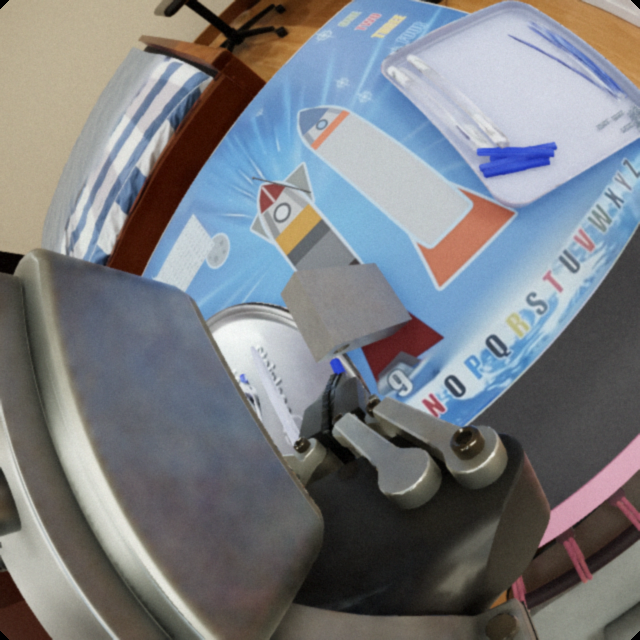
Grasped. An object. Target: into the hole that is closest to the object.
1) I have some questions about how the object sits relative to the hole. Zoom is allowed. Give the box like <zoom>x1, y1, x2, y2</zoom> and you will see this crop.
<zoom>280, 290, 380, 390</zoom>
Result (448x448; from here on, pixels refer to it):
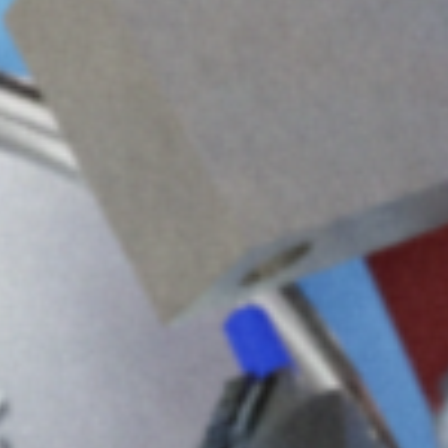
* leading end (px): (241, 313)
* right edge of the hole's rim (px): (313, 244)
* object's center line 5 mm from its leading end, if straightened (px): (260, 348)
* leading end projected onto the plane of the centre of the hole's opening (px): (227, 288)
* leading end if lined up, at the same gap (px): (290, 289)
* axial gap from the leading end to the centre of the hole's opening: 4 mm
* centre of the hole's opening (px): (276, 265)
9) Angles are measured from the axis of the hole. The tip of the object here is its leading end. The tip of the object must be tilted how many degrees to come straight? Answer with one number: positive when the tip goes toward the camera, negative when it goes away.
+14.0°
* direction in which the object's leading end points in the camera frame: [-0.38, -0.75, 0.53]
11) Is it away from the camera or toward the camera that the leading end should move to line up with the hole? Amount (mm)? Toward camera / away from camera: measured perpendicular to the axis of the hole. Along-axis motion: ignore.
Unclear from this view: probably between 0 mm and 13 mm away. I'd look again from closer, or from another side.
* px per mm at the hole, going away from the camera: 1.6
